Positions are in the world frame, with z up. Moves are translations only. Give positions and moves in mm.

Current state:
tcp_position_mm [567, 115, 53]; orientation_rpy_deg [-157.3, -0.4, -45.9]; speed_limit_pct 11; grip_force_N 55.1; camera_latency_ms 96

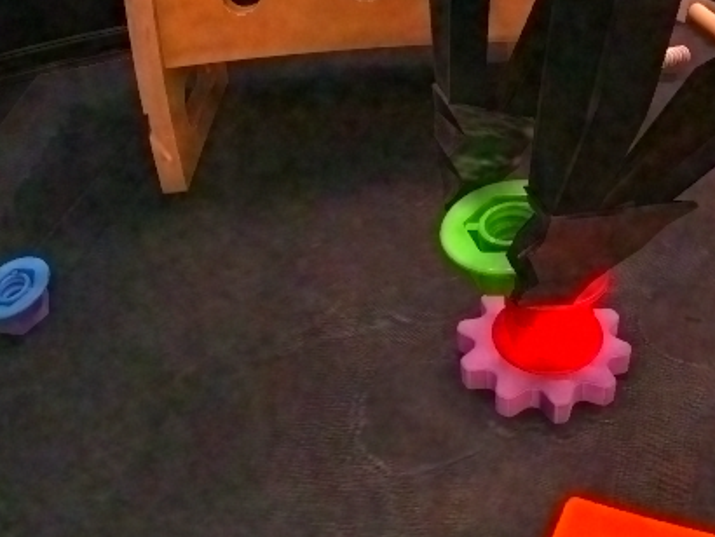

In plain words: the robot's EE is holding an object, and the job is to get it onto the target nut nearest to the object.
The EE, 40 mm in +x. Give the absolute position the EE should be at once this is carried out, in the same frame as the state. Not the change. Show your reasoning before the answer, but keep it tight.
Now at [567, 115, 53]
Move by [40, 0, 0]
x: 567 + 40 = 607
y: 115 + 0 = 115
z: 53 + 0 = 53
Answer: [607, 115, 53]

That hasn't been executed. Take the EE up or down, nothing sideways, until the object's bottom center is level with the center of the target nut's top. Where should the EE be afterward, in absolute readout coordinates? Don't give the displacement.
[567, 115, 36]

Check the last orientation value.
[-157.3, -0.4, -45.9]
